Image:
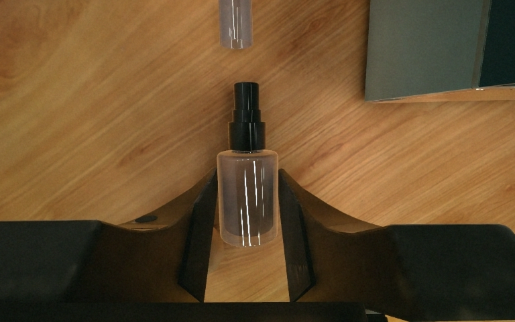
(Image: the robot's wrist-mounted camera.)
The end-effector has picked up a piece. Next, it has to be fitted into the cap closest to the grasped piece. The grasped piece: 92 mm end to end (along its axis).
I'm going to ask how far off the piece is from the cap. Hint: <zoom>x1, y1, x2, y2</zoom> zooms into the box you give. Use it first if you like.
<zoom>160, 0, 340, 180</zoom>
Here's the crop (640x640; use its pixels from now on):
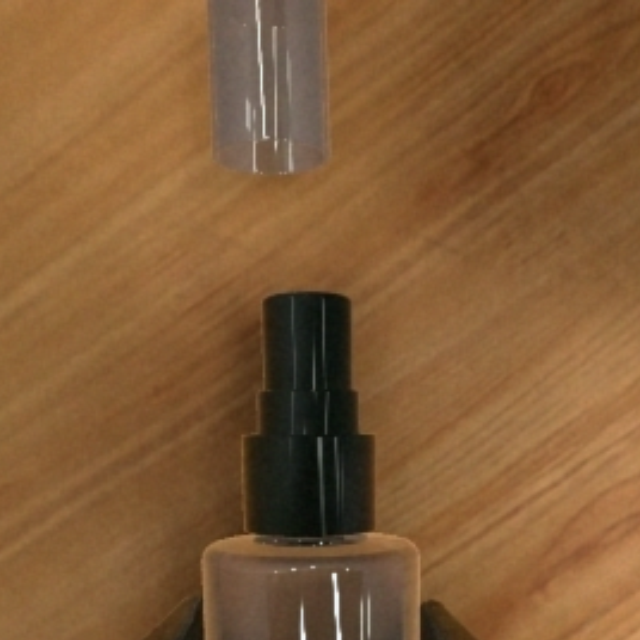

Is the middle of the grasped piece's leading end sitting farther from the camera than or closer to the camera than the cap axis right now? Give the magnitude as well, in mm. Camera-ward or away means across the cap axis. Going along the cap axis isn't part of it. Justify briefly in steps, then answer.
Leading end at (306, 297), cap at (271, 158)
Gap along the axis ≈ 22.9 mm
Pushed straight in, it lands at (302, 144)
Its miss has a component of 14.0 px closer to the camera
Scale that way ≈ 1.94 px/mm
Offset = 14.0 / 1.94 = 7.2 mm
Answer: Closer, 7.2 mm
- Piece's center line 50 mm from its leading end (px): (312, 601)
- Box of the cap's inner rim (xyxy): [217, 141, 325, 173]
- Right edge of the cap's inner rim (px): (325, 158)
